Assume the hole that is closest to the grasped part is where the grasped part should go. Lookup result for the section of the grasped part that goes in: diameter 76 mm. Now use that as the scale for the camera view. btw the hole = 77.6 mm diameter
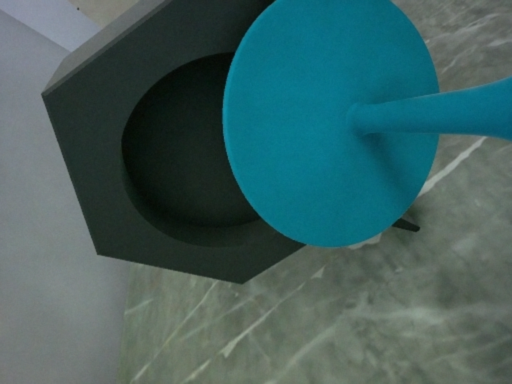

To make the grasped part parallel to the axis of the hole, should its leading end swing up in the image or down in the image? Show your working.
Leading end at (342, 120)
30 mm back along its center line: (424, 115)
If it were straight, that would be at (394, 172)
The difference has a component of 49.1 px up in the image
At about 4.0 px/mm, that's 49.1 / 4.0 = 12.3 mm
Its tail end leans asin(12.3 / 30) = 24° that way, so its leading end points down in the image
So: Up
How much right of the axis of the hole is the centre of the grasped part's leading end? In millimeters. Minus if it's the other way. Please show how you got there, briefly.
Leading end at (342, 120), hole at (234, 164)
Gap along the axis ≈ 19.6 mm
Pushed straight in, it lands at (319, 97)
Its miss has a component of 82.9 px right
Scale that way ≈ 2.8 px/mm
Offset = 82.9 / 2.8 = 29.6 mm
So: 29.6
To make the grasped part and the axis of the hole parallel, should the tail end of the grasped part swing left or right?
Left
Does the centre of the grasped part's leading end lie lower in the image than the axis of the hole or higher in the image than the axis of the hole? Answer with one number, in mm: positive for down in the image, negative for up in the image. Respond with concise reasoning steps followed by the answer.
Leading end at (342, 120), hole at (234, 164)
Gap along the axis ≈ 19.6 mm
Pushed straight in, it lands at (319, 97)
Its miss has a component of 58.5 px up in the image
Scale that way ≈ 2.64 px/mm
Offset = 58.5 / 2.64 = 22.2 mm
So: -22.2
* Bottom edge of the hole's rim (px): (237, 245)
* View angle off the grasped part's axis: 37 degrees
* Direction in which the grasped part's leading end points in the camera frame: [-0.41, -0.12, 0.90]
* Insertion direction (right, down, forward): [-0.23, -0.55, 0.80]
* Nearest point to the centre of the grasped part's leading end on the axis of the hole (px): (246, 195)
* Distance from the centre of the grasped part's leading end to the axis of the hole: 37.0 mm
